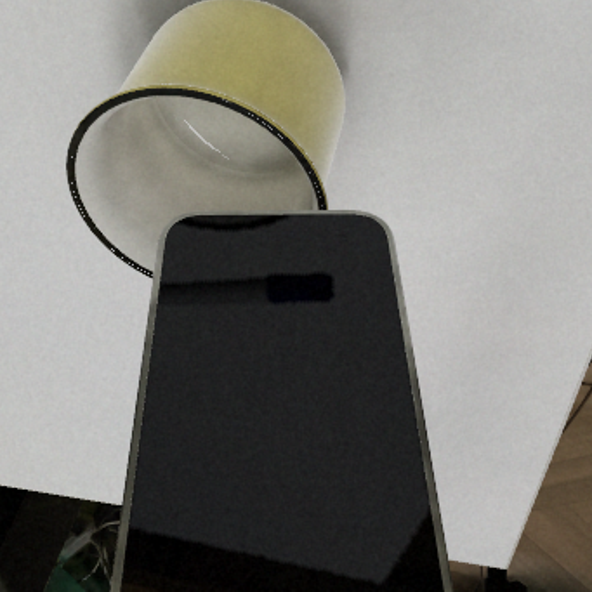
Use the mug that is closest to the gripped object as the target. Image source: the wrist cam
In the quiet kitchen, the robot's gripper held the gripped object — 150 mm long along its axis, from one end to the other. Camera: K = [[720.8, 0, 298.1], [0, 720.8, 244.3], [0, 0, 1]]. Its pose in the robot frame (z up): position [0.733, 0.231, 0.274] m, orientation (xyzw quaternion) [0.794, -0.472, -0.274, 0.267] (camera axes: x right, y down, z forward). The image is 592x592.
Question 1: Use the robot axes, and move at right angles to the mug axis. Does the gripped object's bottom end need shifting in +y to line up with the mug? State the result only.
yes

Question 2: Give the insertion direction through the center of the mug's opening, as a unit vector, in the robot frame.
[0.00, 0.00, -1.00]

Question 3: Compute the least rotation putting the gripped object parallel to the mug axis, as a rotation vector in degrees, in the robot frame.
[-13, -2, 0]

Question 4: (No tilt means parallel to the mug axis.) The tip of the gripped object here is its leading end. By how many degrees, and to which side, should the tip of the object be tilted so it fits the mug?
13° to the right

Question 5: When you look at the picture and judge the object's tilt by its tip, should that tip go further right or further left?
The tip should go further right.
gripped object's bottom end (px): [276, 217]
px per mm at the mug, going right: 2.8
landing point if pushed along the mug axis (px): [284, 194]
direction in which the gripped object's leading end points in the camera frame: [-0.03, -0.73, 0.68]

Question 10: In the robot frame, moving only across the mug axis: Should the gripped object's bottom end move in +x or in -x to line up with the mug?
-x
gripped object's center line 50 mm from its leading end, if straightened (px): [240, 334]
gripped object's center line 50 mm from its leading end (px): [278, 342]

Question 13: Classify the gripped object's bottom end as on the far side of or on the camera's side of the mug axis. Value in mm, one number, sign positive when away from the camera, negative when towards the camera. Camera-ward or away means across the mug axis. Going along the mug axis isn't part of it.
-20.8

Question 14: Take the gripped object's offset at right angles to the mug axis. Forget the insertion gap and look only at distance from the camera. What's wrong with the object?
Too close to the camera.
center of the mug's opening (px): [194, 206]
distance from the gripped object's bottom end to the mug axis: 34.8 mm
